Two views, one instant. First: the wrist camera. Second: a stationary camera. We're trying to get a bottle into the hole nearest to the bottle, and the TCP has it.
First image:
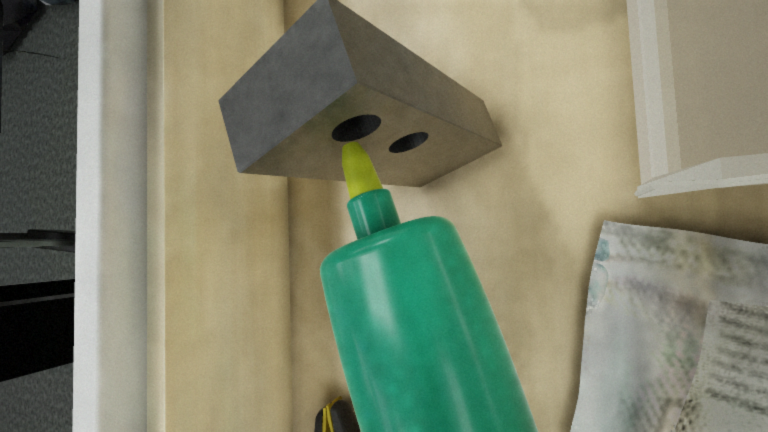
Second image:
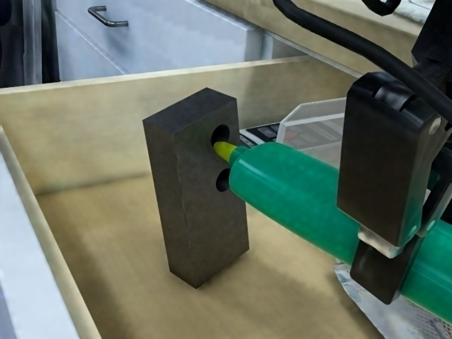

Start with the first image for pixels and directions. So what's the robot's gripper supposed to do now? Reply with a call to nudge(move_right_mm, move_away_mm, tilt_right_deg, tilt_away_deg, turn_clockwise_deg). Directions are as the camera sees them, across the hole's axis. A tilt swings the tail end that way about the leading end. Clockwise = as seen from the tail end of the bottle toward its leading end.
nudge(3.3, -4.9, 0, -3, 0)
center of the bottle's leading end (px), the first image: (350,144)
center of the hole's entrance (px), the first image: (356,128)
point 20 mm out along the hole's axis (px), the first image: (378,192)
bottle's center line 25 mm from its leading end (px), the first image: (376,222)
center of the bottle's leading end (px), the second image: (216,145)
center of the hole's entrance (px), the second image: (220,137)
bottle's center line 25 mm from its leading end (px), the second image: (247,162)
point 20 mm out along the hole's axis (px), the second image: (246,148)
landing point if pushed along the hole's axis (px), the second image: (214,144)
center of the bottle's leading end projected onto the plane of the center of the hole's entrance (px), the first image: (348,139)

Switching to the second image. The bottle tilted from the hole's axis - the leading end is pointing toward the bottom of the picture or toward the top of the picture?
up

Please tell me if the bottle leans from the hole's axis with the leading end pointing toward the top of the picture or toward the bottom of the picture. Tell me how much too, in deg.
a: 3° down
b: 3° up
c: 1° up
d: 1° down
b
